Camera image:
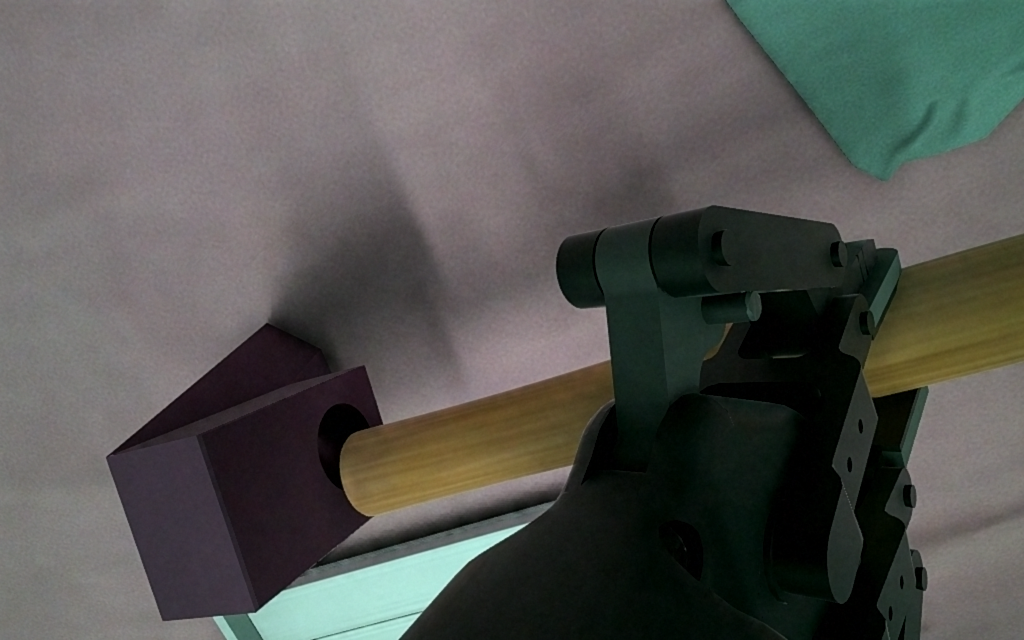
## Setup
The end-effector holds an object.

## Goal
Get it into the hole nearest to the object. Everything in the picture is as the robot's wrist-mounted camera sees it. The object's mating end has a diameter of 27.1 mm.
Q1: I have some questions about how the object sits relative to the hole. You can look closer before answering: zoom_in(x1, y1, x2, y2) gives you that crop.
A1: zoom_in(210, 280, 570, 640)
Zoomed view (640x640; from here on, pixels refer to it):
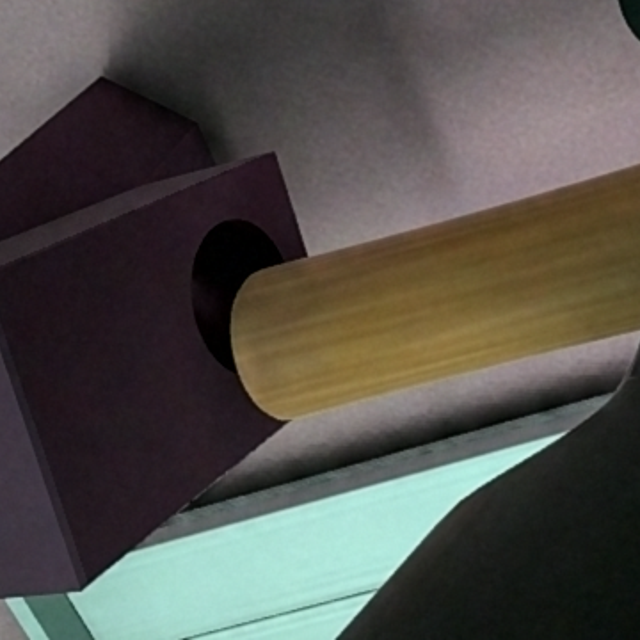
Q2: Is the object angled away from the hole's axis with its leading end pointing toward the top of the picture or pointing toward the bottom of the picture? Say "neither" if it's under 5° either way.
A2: neither
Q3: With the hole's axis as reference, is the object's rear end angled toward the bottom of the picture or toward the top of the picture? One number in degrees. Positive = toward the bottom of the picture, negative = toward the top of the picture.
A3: -4
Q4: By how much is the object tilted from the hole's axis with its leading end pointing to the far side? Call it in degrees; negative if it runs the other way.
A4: -6
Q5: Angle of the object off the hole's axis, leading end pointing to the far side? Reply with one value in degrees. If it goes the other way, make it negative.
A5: -6
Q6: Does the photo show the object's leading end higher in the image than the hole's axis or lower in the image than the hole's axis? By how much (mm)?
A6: lower, 9.6 mm
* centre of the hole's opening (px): (244, 296)
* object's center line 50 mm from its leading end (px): (524, 277)
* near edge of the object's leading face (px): (228, 355)
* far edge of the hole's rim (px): (291, 288)
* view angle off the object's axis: 58°
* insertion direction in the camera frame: [-0.89, 0.24, 0.39]
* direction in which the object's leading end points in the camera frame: [-0.91, 0.29, 0.28]
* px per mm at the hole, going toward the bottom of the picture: 5.5
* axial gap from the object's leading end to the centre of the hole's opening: 4.3 mm
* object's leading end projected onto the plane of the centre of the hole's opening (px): (251, 349)
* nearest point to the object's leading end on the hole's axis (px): (263, 292)
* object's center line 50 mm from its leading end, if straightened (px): (516, 300)
